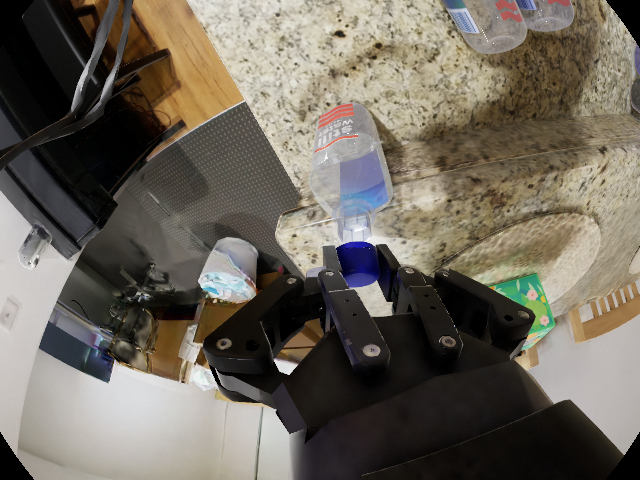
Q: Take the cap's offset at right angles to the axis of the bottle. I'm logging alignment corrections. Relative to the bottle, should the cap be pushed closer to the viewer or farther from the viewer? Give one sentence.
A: It should be pushed closer to the viewer.

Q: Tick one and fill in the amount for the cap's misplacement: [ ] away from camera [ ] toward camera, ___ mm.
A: Away from camera, 3 mm

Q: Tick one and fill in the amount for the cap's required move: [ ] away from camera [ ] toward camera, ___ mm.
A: Toward camera, 3 mm

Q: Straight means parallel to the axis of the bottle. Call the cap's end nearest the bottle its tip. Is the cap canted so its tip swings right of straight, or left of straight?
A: Left

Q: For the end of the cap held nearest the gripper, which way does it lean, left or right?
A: right

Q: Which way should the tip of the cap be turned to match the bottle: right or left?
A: Right

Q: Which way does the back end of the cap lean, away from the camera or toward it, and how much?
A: Away from the camera, 9 degrees.
